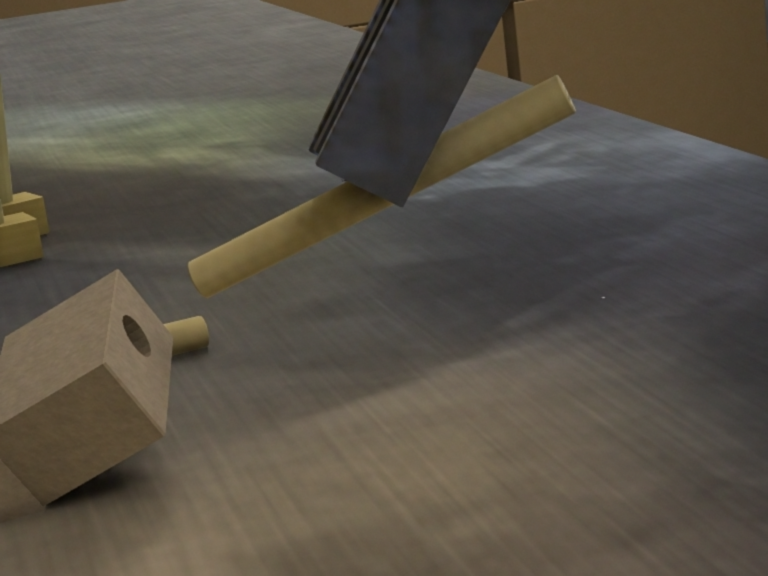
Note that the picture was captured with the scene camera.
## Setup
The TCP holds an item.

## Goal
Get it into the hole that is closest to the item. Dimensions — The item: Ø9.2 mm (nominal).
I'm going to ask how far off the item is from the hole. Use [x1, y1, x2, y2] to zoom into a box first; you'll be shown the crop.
[50, 120, 420, 490]
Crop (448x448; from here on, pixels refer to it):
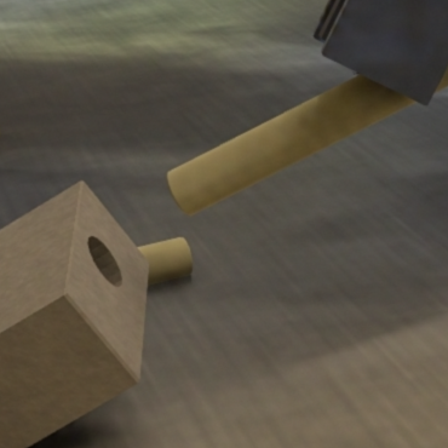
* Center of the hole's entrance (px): [105, 261]
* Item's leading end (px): [178, 194]
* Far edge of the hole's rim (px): [113, 256]
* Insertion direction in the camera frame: [-0.85, 0.49, 0.20]
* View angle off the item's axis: 73.4°
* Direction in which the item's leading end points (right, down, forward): [-0.88, 0.43, 0.19]
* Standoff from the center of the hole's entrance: 21.4 mm
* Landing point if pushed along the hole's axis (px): [84, 250]
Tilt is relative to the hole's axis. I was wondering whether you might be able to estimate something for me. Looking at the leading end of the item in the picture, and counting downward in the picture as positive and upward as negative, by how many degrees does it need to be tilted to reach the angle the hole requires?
+3.8°
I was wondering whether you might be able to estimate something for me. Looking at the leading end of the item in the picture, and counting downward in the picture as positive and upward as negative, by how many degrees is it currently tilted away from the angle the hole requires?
-3.8°
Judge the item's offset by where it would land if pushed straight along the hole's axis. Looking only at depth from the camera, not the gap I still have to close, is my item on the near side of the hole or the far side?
It's on the near side.
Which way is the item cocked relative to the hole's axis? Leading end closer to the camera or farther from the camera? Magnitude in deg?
0.0°
